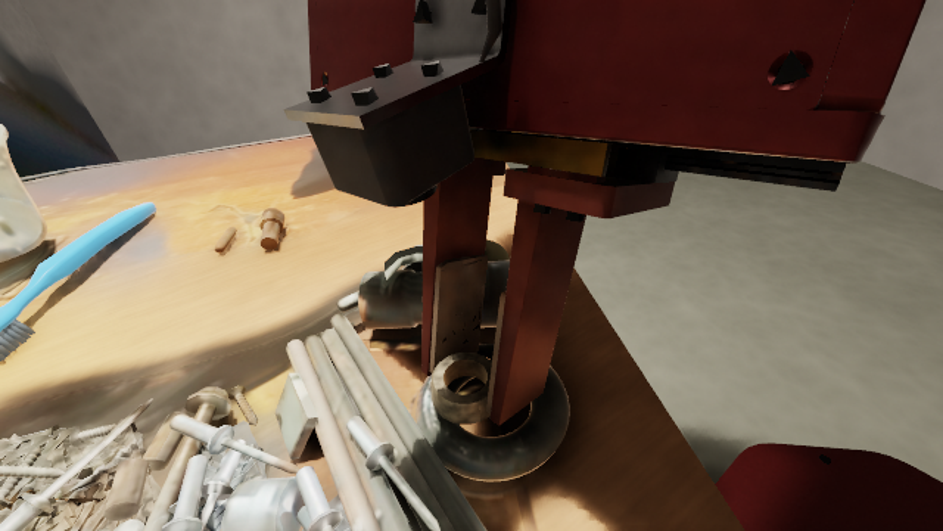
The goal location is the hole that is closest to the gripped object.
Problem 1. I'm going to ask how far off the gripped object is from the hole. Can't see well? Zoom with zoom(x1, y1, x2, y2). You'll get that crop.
zoom(320, 291, 560, 531)
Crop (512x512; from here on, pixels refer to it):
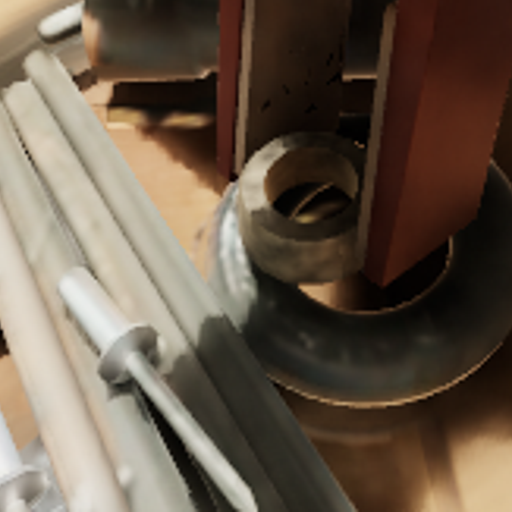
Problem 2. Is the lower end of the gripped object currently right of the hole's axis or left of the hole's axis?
Left
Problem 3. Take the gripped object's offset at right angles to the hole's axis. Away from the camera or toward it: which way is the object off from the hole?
toward
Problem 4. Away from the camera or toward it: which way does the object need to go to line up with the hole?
away
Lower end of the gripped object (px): (312, 218)
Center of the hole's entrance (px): (364, 220)
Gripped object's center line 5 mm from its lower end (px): (311, 197)
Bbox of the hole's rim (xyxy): [261, 139, 470, 318]
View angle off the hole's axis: 37 degrees
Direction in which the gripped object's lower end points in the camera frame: [0.03, 0.82, 0.57]
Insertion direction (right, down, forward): [0.09, 0.82, 0.57]
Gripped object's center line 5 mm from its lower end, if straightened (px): (309, 197)
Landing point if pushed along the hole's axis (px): (315, 233)
